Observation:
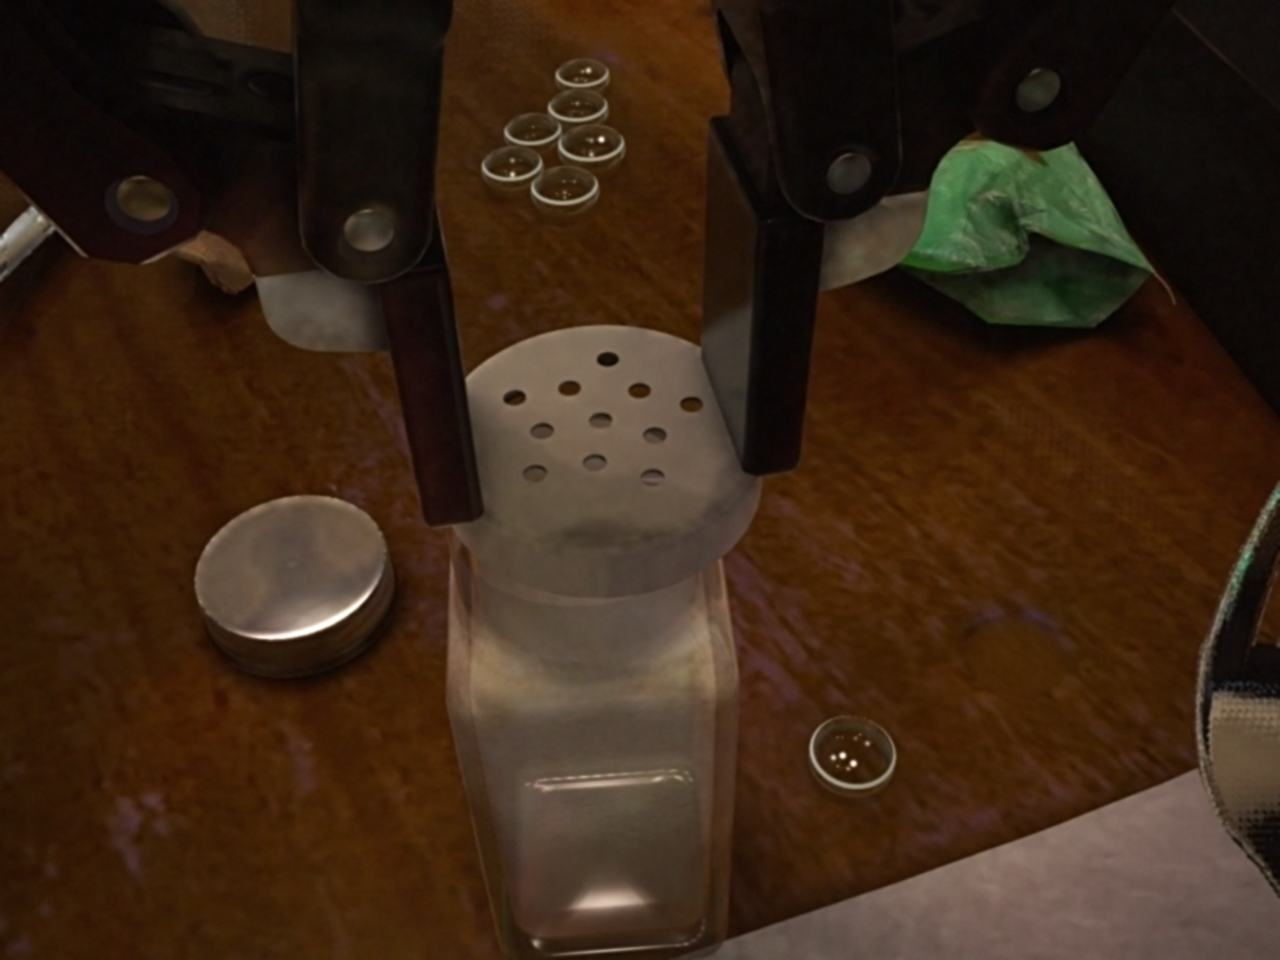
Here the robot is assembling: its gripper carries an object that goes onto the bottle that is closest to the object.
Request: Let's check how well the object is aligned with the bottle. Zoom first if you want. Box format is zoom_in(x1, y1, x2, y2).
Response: zoom_in(230, 170, 900, 840)
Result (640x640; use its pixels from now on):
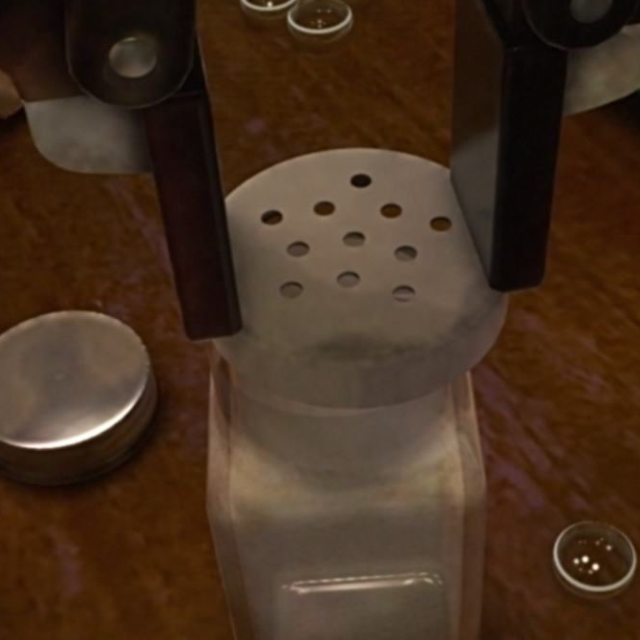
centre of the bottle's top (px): (334, 314)
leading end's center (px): (355, 292)
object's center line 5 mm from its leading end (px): (354, 265)
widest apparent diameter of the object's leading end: 304 px
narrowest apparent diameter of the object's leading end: 216 px
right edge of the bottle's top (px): (466, 305)
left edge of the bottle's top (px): (202, 324)
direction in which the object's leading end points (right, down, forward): [0.01, 0.70, 0.71]
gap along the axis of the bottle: 11.4 mm
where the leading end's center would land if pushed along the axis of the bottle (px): (359, 349)

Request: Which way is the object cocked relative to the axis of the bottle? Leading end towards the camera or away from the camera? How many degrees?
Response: 0°

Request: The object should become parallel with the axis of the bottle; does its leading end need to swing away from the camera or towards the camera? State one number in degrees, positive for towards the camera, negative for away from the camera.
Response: 0

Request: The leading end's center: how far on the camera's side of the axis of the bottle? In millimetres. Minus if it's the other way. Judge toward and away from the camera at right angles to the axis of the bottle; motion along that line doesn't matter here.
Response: 7.1

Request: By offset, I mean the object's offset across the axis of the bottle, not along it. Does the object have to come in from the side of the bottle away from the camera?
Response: No
